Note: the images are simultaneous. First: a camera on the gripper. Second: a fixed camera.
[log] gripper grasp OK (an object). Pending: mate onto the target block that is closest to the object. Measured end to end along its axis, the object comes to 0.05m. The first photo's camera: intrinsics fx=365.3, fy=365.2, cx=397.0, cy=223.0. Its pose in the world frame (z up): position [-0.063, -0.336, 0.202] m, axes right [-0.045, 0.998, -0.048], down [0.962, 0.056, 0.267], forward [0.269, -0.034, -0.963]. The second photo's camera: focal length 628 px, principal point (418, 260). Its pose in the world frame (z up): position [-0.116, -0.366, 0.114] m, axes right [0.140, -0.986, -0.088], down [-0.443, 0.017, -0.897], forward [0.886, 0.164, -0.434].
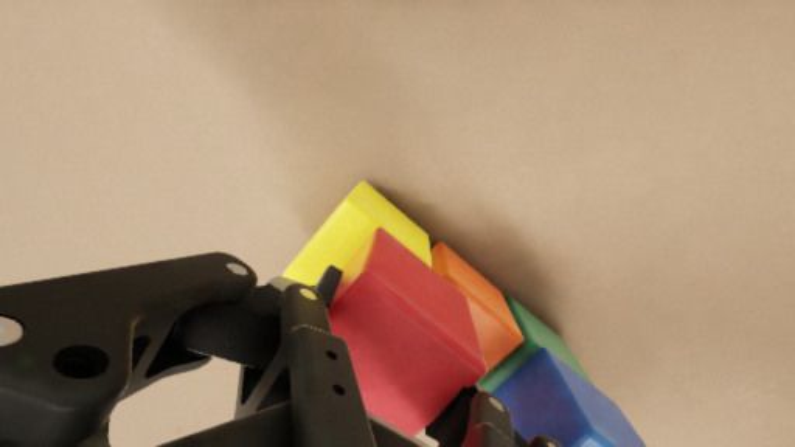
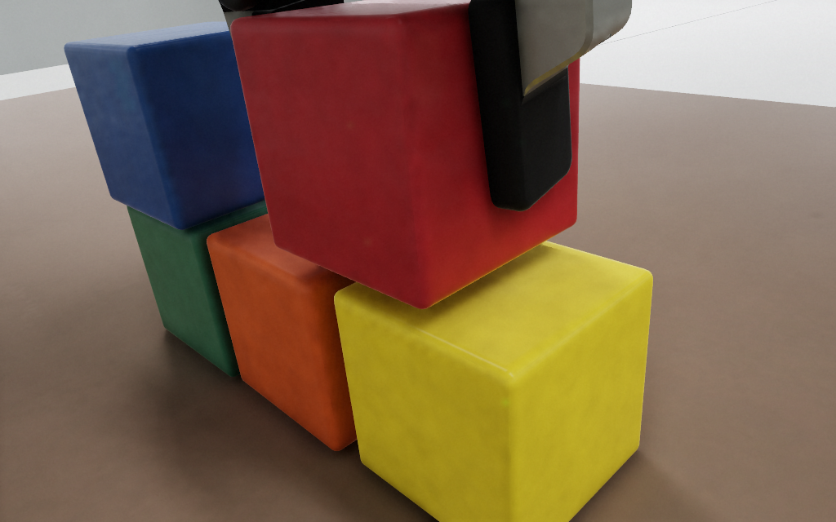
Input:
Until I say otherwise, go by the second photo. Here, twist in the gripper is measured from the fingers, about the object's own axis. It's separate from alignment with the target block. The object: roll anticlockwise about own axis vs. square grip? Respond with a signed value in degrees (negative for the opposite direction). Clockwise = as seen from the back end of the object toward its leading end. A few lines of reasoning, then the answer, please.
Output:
Across its leading end, its midline runs from (338, 278) to (494, 204)
Square in the fingers, that would run from (348, 282) to (483, 202)
So it's rolled about 8° clockwise
Final answer: -8

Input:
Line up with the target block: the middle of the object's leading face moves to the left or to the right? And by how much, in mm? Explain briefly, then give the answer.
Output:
Leading end at (424, 237), target block at (490, 280)
Gap along the axis ≈ 6.2 mm
Pushed straight on, it lands at (426, 261)
Its miss has a component of 62.6 px to the left
Scale that way ≈ 4.5 px/mm
Offset = 62.6 / 4.5 = 13.9 mm
Final answer: Right, 13.9 mm

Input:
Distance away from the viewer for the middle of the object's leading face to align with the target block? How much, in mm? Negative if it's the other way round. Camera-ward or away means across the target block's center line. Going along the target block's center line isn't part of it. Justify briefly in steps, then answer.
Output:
The second photo: leading end at (424, 237), target block at (490, 280)
The first photo: leading end at (387, 300), target block at (355, 273)
Let g be the gap along the axis, d the offset away from the second photo's camera, and s the offset to the right in the second photo
s ≈ -13.9 mm
In the second photo it looks 10.2 mm out along the axis: 0.88 g + 0.47 d + 0.03 s = 10.2
In the first photo it looks 6.1 mm out along the axis: 0.42 g + 0.82 d + 0.39 s = 6.1
Solving: g = 6.3 mm, d = 10.8 mm
Final answer: -10.8

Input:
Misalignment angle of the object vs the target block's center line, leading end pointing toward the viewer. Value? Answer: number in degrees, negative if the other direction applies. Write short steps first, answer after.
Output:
Leading end at (424, 237)
30 mm back along its center line: (412, 104)
If it were straight, that would be at (412, 105)
The difference has a component of 0.3 px away from the viewer
At about 1.05 px/mm, that's 0.3 / 1.05 = 0.3 mm
Its back end leans asin(0.3 / 30) = 1° that way, so its leading end points toward the viewer
Final answer: 1
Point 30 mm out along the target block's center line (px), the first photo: (342, 305)
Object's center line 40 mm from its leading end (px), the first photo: (378, 357)
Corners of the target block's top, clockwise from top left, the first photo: (347, 196), (433, 269), (363, 341), (279, 276)
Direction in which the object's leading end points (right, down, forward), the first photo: [0.05, -0.27, 0.96]
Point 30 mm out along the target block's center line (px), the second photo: (484, 143)
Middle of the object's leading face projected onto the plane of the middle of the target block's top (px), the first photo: (388, 294)

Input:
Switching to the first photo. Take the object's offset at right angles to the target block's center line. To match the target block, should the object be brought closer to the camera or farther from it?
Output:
Closer

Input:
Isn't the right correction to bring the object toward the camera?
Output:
Yes
